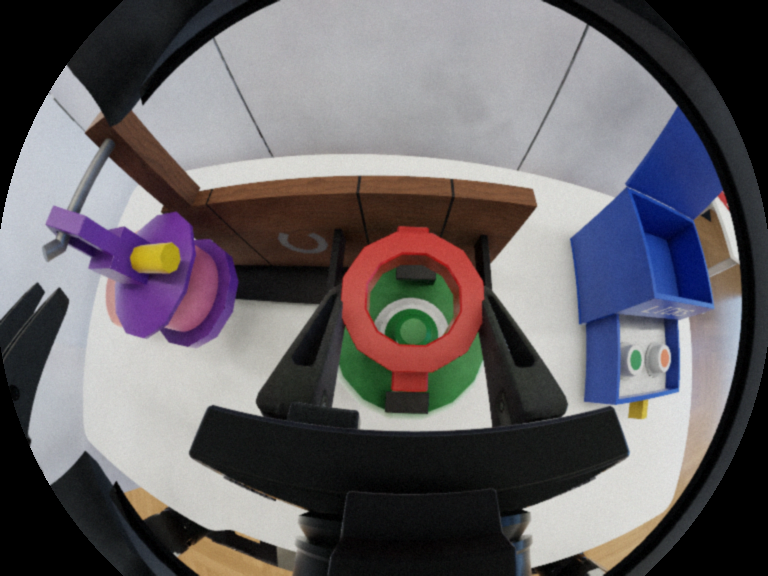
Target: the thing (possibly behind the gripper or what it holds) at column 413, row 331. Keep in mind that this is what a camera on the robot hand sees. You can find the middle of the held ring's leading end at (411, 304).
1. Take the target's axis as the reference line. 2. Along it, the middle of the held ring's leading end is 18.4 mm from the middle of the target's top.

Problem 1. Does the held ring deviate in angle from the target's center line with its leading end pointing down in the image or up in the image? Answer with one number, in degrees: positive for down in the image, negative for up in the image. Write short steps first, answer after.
Leading end at (411, 304)
10 mm back along its center line: (413, 299)
If it were straight, that would be at (413, 299)
The difference has a component of 0.1 px down in the image
At about 2.23 px/mm, that's 0.1 / 2.23 = 0.0 mm
Its tail end leans asin(0.0 / 10) = 0° that way
Answer: 0

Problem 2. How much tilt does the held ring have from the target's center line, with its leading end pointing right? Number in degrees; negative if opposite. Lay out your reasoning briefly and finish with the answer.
Leading end at (411, 304)
10 mm back along its center line: (413, 299)
If it were straight, that would be at (413, 299)
The difference has a component of 0.2 px right
At about 2.29 px/mm, that's 0.2 / 2.29 = 0.1 mm
Its tail end leans asin(0.1 / 10) = 1° that way, so its leading end points left
Answer: -1

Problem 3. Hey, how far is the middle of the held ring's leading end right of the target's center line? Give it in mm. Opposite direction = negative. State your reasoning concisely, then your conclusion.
Leading end at (411, 304), target at (413, 331)
Gap along the axis ≈ 18.4 mm
Pushed straight on, it lands at (409, 312)
Its miss has a component of 3.4 px left
Scale that way ≈ 1.87 px/mm
Offset = 3.4 / 1.87 = 1.8 mm
Answer: -1.8

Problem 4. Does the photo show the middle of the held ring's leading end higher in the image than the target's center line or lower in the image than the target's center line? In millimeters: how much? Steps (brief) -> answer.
Leading end at (411, 304), target at (413, 331)
Gap along the axis ≈ 18.4 mm
Pushed straight on, it lands at (409, 312)
Its miss has a component of 18.6 px up in the image
Scale that way ≈ 1.84 px/mm
Offset = 18.6 / 1.84 = 10.1 mm
Answer: Higher, 10.1 mm

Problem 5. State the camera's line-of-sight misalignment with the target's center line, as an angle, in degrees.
8 deg

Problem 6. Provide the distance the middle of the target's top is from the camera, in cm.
14.3 cm
